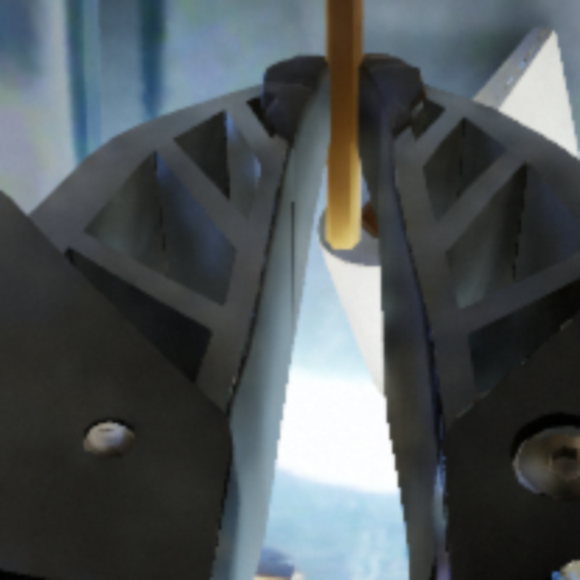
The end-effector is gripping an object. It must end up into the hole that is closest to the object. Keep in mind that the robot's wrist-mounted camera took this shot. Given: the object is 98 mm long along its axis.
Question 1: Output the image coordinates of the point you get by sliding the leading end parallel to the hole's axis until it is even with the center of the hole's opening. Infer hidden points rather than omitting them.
(348, 253)

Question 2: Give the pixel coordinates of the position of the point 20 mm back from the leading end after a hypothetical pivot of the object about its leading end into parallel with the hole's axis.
(305, 132)

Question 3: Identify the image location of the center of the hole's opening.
(395, 212)

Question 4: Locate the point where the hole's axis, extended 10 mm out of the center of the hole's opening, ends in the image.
(379, 162)

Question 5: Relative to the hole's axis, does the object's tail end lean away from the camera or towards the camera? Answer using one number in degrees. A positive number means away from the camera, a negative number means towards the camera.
-3

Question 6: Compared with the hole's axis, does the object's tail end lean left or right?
right

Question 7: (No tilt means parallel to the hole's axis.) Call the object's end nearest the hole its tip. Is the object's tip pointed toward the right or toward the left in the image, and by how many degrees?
Toward the left, 15°

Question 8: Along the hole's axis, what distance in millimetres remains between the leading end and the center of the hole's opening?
2.8 mm

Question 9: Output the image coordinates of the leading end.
(343, 240)

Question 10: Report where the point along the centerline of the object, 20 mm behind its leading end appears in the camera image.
(344, 128)

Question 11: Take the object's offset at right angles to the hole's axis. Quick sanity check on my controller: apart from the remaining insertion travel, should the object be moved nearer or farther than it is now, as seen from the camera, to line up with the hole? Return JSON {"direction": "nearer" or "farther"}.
{"direction": "farther"}

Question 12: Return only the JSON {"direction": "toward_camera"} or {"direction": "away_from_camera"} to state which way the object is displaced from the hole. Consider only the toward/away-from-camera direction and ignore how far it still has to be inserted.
{"direction": "toward_camera"}

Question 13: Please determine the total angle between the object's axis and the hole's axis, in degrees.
15
